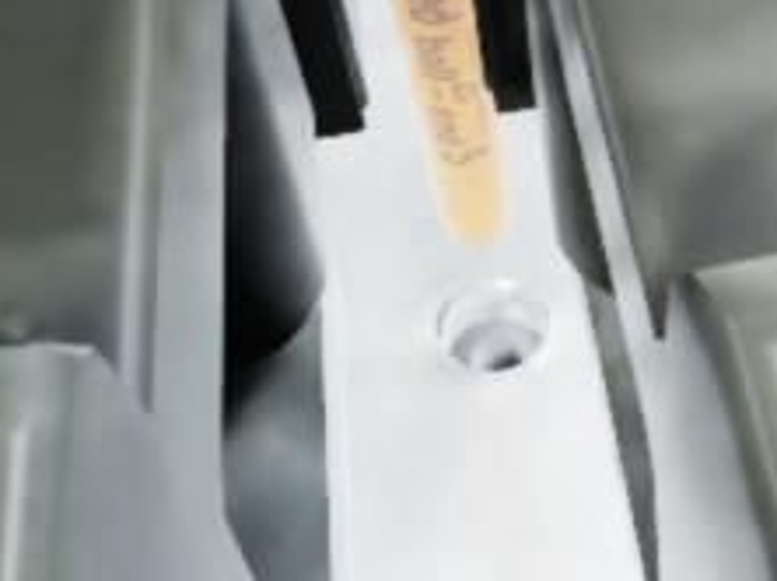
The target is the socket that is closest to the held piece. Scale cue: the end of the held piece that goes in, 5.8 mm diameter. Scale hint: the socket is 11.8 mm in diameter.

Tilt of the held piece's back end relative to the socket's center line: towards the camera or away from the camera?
towards
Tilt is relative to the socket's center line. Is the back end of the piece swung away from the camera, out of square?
No
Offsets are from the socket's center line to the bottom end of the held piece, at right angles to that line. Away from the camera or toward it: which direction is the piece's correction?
Toward the camera.
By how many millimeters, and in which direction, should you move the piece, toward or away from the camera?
7.4 mm toward the camera
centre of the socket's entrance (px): [492, 325]
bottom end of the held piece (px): [481, 242]
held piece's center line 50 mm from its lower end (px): [446, 53]
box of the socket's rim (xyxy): [440, 283, 544, 368]
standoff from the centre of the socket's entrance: 5.6 mm
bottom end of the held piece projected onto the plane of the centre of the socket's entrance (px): [485, 274]
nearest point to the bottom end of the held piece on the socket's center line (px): [488, 294]
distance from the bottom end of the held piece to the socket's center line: 7.4 mm
